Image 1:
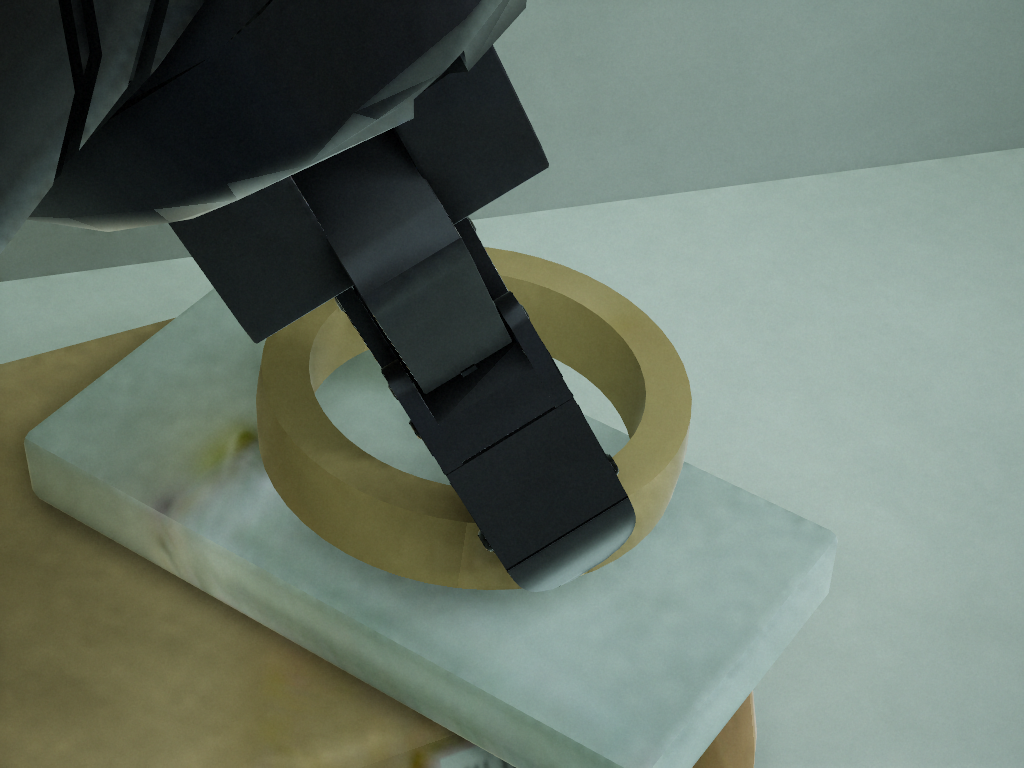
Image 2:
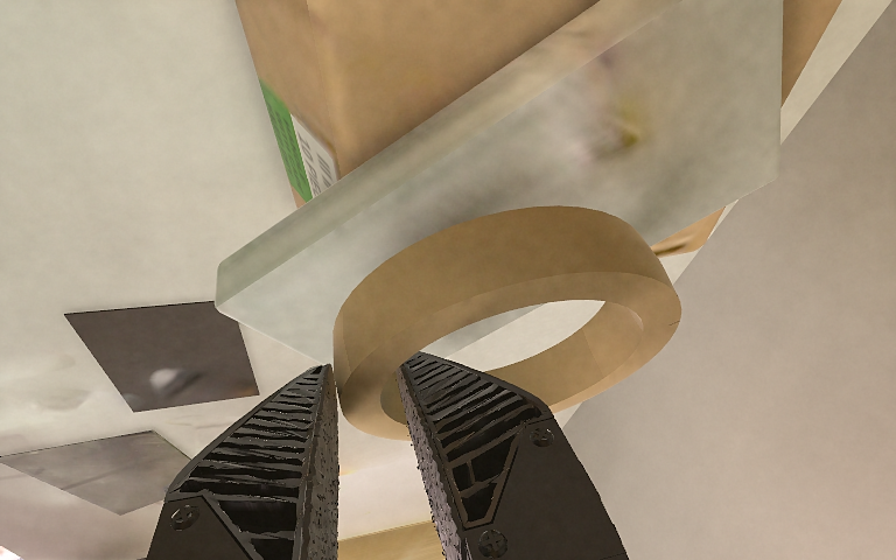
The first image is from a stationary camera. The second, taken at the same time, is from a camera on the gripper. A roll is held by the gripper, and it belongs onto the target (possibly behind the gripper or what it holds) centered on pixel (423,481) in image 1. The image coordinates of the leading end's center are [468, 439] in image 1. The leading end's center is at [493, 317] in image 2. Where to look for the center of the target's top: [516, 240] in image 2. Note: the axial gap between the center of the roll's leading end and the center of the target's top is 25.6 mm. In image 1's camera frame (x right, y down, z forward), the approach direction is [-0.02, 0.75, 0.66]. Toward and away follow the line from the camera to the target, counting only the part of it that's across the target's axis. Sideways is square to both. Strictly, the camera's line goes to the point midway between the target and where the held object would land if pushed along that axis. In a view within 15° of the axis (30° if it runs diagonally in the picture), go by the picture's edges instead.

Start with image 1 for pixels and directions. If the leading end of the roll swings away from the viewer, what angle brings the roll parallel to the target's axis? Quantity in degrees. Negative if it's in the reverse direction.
1
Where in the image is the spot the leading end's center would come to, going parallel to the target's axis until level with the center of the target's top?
[468, 518]
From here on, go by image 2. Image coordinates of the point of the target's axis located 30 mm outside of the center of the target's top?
[550, 309]
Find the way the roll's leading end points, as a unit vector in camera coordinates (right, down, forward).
[-0.23, -0.80, 0.56]
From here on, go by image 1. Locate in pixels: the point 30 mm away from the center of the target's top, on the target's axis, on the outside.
[422, 388]
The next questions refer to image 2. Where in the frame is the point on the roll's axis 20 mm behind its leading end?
[513, 377]
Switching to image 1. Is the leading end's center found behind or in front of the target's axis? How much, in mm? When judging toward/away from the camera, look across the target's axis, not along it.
In front, 12.7 mm
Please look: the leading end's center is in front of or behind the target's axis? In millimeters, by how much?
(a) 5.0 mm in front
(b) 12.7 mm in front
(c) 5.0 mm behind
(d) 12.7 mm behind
b
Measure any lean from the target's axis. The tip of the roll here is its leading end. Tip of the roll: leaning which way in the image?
Left
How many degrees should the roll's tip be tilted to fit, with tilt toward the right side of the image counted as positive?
6°
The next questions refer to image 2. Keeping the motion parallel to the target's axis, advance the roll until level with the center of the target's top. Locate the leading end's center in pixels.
[470, 258]
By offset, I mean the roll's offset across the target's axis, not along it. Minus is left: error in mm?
-16.6 mm
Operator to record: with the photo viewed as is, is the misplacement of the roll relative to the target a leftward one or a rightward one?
Leftward
